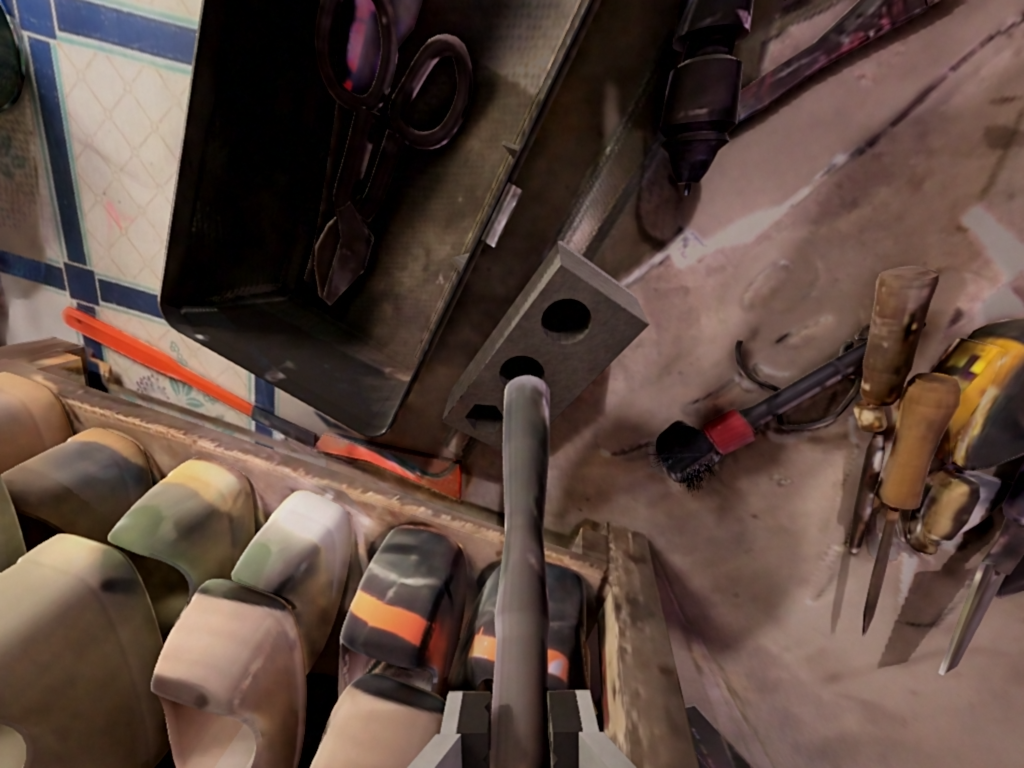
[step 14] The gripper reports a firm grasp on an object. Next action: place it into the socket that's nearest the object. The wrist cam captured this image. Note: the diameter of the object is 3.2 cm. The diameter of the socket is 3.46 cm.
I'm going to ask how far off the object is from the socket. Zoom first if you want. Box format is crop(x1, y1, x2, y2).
crop(390, 300, 630, 540)
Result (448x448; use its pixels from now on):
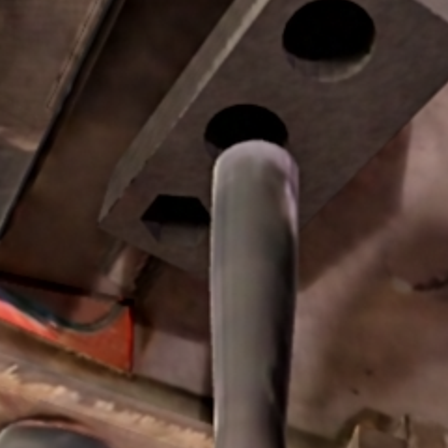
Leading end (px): [256, 159]
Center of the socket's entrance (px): [246, 139]
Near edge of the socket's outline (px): [247, 103]
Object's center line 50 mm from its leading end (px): [254, 254]
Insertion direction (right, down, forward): [0.05, -0.60, 0.80]
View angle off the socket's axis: 35°
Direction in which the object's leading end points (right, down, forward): [0.04, -0.65, 0.76]
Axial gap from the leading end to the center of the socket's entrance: 13.1 mm
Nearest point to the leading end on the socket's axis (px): [245, 159]
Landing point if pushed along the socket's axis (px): [257, 140]
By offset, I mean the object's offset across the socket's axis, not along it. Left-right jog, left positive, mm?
4.5 mm
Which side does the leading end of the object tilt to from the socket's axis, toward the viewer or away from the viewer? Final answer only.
Toward
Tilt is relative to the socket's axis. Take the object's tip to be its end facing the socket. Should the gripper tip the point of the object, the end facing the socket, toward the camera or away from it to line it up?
Away from it
